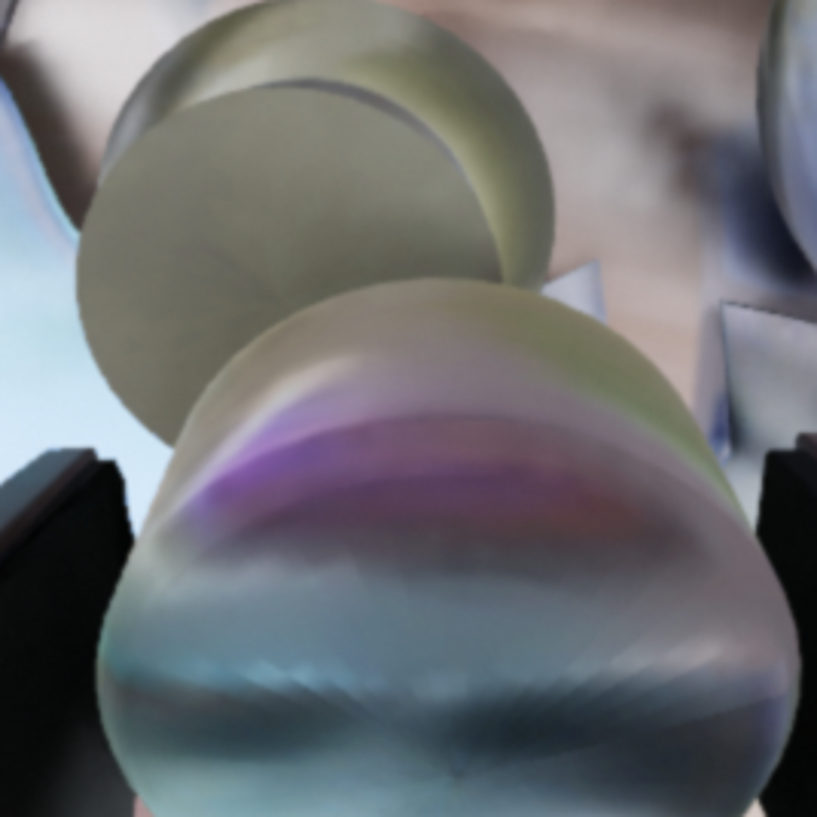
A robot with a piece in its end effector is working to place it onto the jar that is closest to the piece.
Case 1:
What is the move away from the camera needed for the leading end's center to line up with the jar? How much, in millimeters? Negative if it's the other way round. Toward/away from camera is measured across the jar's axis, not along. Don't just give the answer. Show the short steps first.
Leading end at (444, 564), jar at (284, 300)
Gap along the axis ≈ 13.5 mm
Pushed straight on, it lands at (441, 484)
Its miss has a component of 160.8 px further from the camera
Scale that way ≈ 10.06 px/mm
Offset = 160.8 / 10.06 = 16.0 mm
=> -16.0
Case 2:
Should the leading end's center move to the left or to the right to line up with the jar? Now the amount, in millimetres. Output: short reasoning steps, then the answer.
Leading end at (444, 564), jar at (284, 300)
Gap along the axis ≈ 13.5 mm
Pushed straight on, it lands at (441, 484)
Its miss has a component of 182.6 px to the right
Scale that way ≈ 11.0 px/mm
Offset = 182.6 / 11.0 = 16.6 mm
=> left, 16.6 mm
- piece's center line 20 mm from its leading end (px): (449, 746)
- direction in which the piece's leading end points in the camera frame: [0.03, -0.53, 0.85]
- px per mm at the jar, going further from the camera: 10.8
